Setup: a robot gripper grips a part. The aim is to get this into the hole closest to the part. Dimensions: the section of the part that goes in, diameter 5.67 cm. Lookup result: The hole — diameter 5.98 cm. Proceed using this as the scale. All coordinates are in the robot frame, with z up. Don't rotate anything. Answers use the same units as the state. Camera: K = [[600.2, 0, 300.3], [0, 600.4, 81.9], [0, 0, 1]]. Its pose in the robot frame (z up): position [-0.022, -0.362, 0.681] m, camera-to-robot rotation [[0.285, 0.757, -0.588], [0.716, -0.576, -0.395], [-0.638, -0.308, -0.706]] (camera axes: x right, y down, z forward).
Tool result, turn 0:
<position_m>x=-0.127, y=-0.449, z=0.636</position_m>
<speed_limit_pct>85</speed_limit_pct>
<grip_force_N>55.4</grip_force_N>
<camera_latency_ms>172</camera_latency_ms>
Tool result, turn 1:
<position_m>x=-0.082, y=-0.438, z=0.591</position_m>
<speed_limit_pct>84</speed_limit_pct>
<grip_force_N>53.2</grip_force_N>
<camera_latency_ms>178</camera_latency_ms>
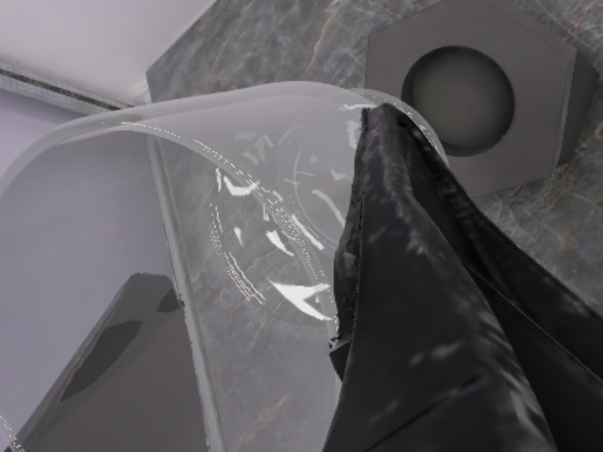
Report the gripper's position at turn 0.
x=-0.127, y=-0.449, z=0.636
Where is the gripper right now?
x=-0.082, y=-0.438, z=0.591
